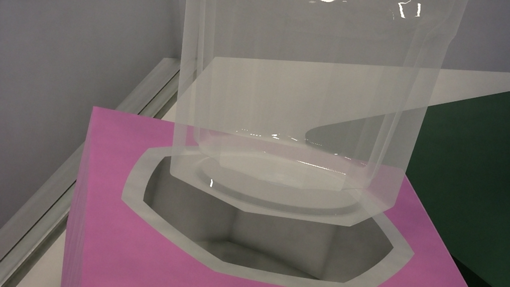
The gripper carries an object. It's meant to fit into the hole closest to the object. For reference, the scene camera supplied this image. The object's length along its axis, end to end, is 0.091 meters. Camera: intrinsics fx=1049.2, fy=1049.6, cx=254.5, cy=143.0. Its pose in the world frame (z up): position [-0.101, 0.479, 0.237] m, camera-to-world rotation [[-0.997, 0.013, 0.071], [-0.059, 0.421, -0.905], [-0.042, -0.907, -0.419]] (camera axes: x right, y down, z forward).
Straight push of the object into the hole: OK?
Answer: Not yet. Tilt the object's rear end 4.8° to the right and 7.3° nearer to the camera, pivoting on its leading end. Then guide it straight in.

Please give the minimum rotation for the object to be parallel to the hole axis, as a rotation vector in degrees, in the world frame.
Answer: [-7, -4, -3]

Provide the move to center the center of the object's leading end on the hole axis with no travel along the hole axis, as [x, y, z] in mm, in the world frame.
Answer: [0.9, 0.4, 0.3]

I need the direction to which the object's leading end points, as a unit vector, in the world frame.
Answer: [0.22, 0.19, -0.96]

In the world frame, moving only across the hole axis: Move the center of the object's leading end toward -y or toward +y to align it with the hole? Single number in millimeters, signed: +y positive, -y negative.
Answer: 0.4

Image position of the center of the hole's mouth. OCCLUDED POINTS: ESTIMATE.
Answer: (267, 210)

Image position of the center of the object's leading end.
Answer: (279, 184)

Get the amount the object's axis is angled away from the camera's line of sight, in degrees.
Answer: 73.8

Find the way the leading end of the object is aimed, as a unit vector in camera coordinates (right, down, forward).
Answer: [-0.19, 0.95, 0.25]

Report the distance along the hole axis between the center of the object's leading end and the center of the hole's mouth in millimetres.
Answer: 8.9 mm

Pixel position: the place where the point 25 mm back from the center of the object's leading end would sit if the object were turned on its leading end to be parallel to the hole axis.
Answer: (303, 105)

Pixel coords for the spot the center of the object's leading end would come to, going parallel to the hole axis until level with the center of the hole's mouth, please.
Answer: (271, 211)

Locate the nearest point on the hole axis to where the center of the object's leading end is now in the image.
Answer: (276, 183)

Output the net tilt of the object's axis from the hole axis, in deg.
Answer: 8.7
